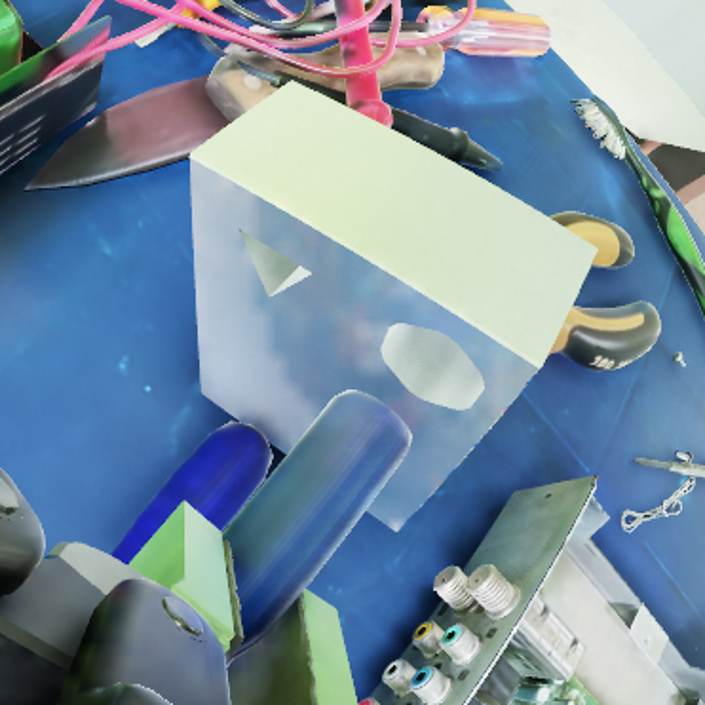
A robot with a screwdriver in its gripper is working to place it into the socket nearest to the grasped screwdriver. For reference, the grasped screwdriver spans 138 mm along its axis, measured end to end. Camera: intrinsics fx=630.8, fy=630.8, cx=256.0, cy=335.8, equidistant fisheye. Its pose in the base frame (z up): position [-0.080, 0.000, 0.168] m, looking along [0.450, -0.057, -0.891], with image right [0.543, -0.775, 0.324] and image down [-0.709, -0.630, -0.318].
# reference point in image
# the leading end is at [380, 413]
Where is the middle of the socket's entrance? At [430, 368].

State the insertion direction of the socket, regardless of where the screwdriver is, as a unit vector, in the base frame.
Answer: [1.00, -0.09, 0.00]

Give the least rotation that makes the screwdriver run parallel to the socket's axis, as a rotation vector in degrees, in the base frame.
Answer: [1, 8, -2]

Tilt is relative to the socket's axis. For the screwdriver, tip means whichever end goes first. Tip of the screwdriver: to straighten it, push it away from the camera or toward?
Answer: Away

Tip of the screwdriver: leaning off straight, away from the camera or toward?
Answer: Toward

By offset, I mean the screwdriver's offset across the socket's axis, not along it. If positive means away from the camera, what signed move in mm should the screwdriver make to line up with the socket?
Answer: -4.7 mm

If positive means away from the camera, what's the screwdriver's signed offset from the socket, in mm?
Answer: +4.7 mm

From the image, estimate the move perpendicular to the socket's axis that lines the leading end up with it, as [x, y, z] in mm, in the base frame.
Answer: [-0.1, -1.0, 5.3]

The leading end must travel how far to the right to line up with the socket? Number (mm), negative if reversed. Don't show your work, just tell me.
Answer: 2.5

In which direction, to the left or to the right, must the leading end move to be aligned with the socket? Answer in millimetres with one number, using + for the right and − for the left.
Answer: 2.5

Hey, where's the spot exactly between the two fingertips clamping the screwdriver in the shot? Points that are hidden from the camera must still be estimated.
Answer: [205, 616]

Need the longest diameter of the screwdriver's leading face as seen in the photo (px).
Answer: 83

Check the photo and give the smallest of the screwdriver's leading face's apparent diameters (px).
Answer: 31

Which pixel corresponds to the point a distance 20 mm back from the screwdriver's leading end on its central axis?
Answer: [307, 508]

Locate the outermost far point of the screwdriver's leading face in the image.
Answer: [372, 425]

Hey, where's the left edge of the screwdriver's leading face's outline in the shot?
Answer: [346, 388]

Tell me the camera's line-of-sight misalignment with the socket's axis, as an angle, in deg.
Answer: 55

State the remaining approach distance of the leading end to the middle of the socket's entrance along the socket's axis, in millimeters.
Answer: 9.9 mm

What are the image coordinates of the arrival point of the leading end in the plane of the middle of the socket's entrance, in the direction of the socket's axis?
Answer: [409, 372]

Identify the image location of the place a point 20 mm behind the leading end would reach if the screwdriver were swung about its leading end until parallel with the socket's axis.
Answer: [310, 506]
